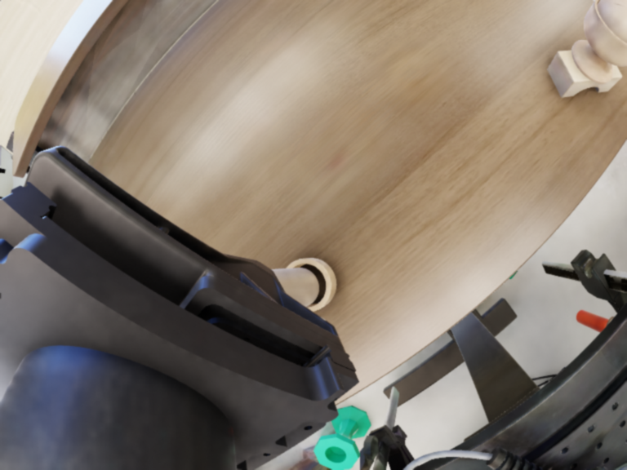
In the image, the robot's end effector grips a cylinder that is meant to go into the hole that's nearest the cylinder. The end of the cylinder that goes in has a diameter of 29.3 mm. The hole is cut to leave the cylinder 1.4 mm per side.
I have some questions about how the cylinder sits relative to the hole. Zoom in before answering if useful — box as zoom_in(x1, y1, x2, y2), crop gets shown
zoom_in(260, 220, 360, 320)
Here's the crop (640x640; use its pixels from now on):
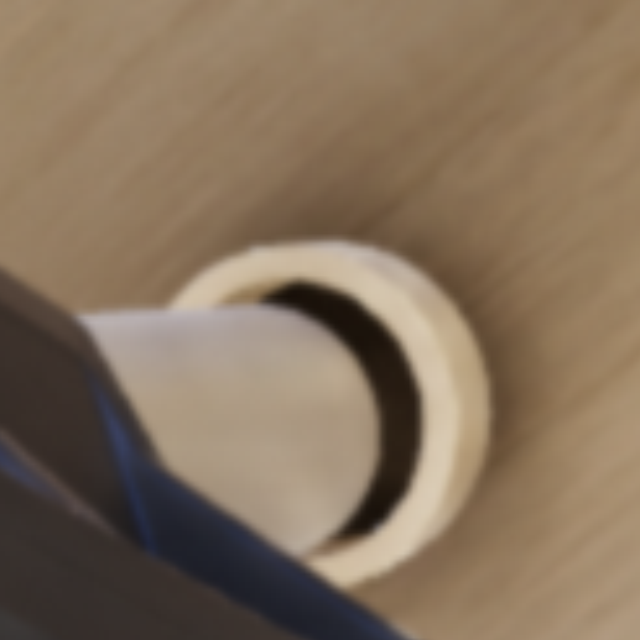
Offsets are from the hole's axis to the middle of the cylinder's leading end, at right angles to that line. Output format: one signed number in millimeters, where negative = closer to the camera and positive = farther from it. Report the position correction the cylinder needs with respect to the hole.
-3.5
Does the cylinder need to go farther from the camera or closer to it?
Closer to the camera, by 3.5 mm.
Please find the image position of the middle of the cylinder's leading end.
[261, 431]
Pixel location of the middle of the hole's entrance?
[289, 420]
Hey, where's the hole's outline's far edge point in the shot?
[168, 455]
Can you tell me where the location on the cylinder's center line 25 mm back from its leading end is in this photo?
[174, 451]
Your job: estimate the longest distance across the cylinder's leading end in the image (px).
251 px
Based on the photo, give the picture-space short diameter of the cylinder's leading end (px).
231 px
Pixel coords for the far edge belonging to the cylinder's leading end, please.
[153, 462]
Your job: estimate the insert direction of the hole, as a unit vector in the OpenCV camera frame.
[0.33, 0.05, 0.94]
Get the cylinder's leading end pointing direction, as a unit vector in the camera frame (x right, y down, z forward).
[0.33, 0.08, 0.94]
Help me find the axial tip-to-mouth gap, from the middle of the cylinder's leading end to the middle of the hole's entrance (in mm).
0.5 mm
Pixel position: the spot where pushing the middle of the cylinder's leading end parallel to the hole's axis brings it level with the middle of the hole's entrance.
[263, 430]
